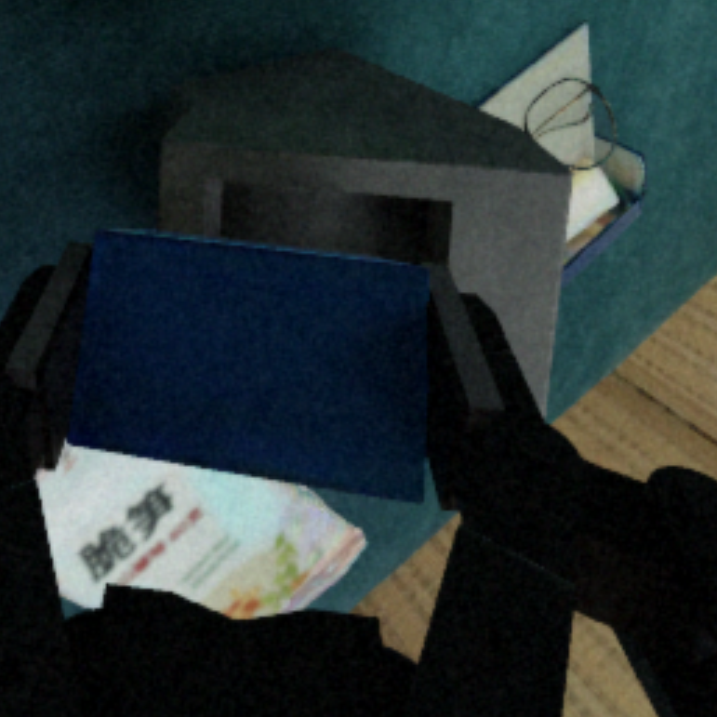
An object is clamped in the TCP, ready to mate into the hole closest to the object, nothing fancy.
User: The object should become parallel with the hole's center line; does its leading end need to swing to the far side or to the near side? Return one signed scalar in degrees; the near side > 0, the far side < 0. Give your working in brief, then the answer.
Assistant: Leading end at (246, 313)
50 mm back along its center line: (244, 343)
If it were straight, that would be at (216, 439)
The difference has a component of 87.8 px to the near side
At about 4.52 px/mm, that's 87.8 / 4.52 = 19.4 mm
Its rear end leans asin(19.4 / 50) = 23° that way, so its leading end points to the far side
Answer: 23
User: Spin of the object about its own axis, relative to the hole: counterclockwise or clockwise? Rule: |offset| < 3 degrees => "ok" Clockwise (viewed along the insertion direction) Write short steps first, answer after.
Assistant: Across its leading end, its midline runs from (132, 298) to (365, 329)
Matched to the hole, that would run from (132, 301) to (365, 325)
So it's rolled about 2° clockwise
Answer: ok
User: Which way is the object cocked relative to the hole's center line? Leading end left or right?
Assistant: left
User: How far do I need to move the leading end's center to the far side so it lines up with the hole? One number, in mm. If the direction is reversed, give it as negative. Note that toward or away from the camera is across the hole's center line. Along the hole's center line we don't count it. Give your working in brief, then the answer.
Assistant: Leading end at (246, 313), hole at (319, 262)
Gap along the axis ≈ 14.0 mm
Pushed straight in, it lands at (251, 289)
Its miss has a component of 39.2 px to the far side
Scale that way ≈ 3.24 px/mm
Offset = 39.2 / 3.24 = 12.1 mm
Answer: -12.1
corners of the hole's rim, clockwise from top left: (203, 178), (453, 201), (440, 349), (199, 317)
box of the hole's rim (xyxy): [199, 178, 453, 349]
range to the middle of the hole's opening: 20.2 cm
